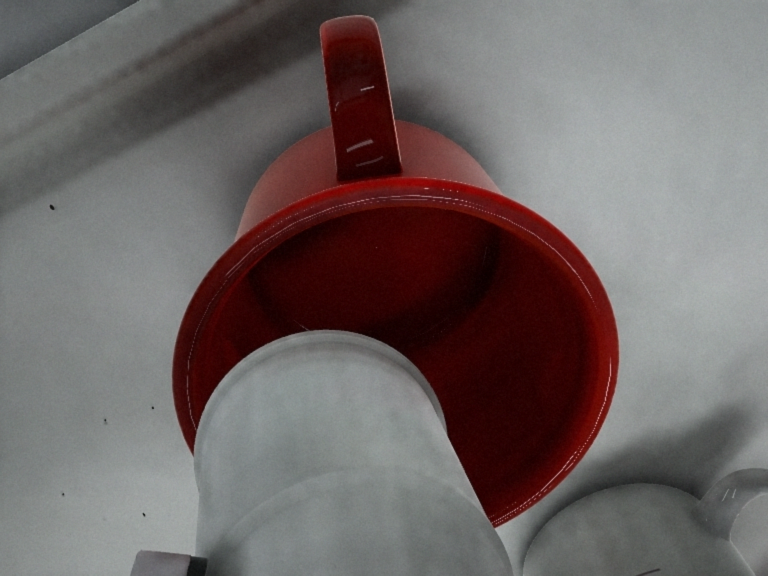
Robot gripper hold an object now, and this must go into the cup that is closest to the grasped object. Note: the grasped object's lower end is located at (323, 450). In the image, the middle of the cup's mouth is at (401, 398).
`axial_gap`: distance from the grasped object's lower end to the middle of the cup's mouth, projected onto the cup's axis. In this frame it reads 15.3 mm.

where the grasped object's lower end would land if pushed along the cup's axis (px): (323, 401)

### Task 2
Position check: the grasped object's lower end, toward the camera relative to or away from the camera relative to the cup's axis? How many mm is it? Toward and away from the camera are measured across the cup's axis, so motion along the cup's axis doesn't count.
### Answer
toward, 1.1 mm

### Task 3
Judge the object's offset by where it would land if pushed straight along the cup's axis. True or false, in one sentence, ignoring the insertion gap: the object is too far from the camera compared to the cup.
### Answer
False, it is not too far from the camera.
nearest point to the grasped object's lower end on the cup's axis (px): (410, 446)
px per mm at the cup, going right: 4.9
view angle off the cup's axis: 36 degrees

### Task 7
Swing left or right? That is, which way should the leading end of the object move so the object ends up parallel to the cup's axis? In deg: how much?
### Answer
right, 6 degrees

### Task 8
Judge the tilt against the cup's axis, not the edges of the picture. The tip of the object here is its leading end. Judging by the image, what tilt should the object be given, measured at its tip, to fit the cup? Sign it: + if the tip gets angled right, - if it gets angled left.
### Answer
6°

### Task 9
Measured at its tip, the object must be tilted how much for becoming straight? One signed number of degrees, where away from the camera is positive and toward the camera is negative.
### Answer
-15°

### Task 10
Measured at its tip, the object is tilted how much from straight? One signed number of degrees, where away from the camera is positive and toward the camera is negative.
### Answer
+15°
